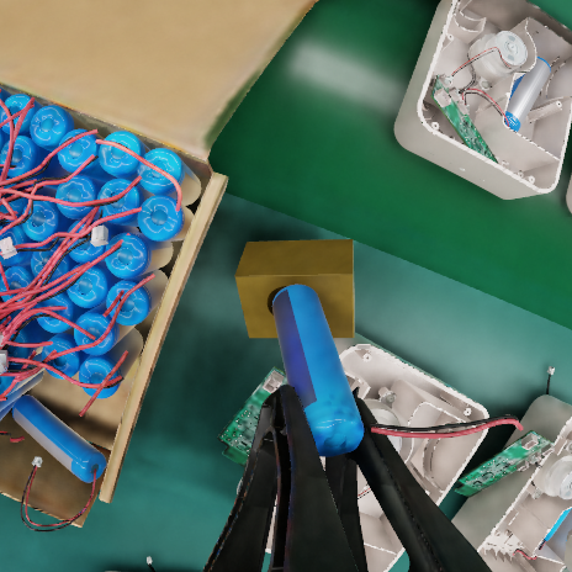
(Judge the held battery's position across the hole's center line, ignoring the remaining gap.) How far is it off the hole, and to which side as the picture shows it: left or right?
1.6 mm to the right

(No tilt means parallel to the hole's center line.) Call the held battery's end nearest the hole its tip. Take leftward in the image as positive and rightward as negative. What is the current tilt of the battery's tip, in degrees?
15.0°

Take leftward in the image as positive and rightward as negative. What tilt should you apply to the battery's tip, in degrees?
-15.0°

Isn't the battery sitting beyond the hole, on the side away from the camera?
No

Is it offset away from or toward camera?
Toward

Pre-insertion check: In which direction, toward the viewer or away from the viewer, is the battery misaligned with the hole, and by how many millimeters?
Toward the viewer, 4.1 mm

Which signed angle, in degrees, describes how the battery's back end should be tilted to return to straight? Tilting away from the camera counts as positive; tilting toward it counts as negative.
+5.6°

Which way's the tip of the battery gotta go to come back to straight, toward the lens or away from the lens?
Toward
